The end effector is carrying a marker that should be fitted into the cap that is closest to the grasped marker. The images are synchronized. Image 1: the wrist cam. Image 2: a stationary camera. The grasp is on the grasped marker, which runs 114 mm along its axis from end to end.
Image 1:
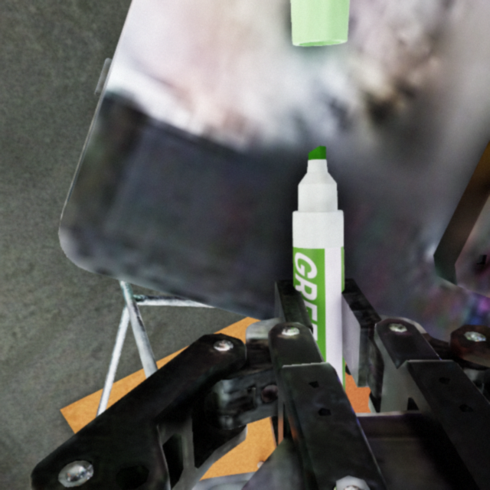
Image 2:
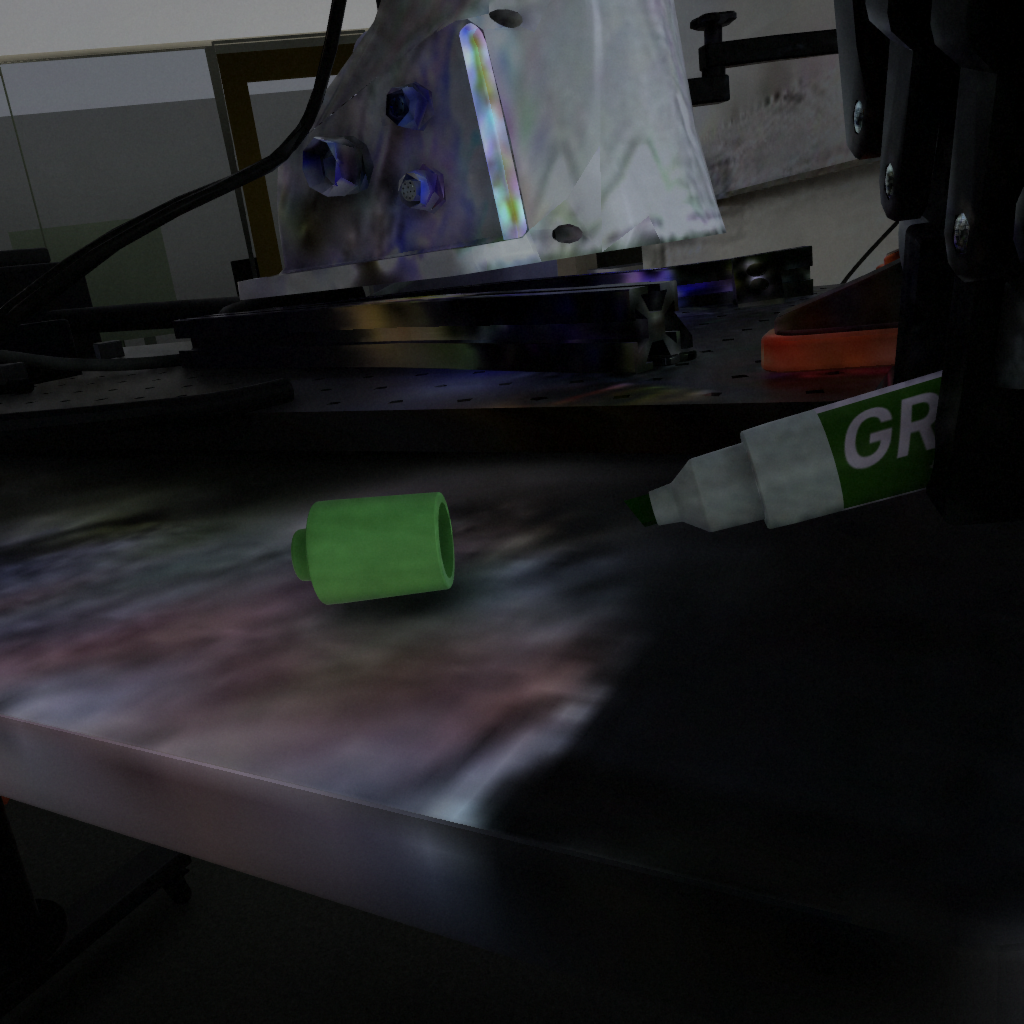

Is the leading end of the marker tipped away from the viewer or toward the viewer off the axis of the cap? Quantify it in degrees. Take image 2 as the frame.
8° away
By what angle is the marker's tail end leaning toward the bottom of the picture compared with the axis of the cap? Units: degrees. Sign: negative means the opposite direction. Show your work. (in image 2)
Leading end at (627, 512)
30 mm back along its center line: (804, 462)
If it were straight, that would be at (806, 493)
The difference has a component of 30.4 px toward the top of the picture
At about 6.03 px/mm, that's 30.4 / 6.03 = 5.0 mm
Its tail end leans asin(5.0 / 30) = 10° that way, so its leading end points toward the bottom of the picture
=> -10
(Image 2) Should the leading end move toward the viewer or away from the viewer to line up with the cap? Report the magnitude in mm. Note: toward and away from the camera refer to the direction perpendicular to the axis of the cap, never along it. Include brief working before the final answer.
Image 2: leading end at (627, 512), cap at (446, 540)
Image 1: leading end at (318, 146), cap at (319, 43)
Let g be the gap along the axis, d the offset away from image 2's camera, and s the offset downward in image 2
s ≈ -1.5 mm
In image 2 it looks 31.3 mm out along the axis: 0.99 g + 0.17 d = 31.3
In image 1 it looks -0.1 mm across the axis (right is positive): 0.71 d - 0.7 s = -0.1
Solving: g = 31.9 mm, d = -1.6 mm
=> 1.6 mm away
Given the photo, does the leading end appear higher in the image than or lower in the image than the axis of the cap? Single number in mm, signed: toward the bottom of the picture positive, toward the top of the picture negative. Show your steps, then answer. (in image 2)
Leading end at (627, 512), cap at (446, 540)
Gap along the axis ≈ 32.0 mm
Pushed straight in, it lands at (443, 531)
Its miss has a component of 8.3 px toward the top of the picture
Scale that way ≈ 5.71 px/mm
Offset = 8.3 / 5.71 = 1.5 mm
=> -1.5
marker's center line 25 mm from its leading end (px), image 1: (319, 221)
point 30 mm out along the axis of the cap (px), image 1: (318, 139)
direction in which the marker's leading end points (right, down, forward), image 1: [-0.03, -0.99, -0.10]
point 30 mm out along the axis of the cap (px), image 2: (616, 522)
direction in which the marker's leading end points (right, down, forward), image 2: [-0.94, 0.27, 0.22]
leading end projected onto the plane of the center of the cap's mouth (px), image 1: (319, 42)
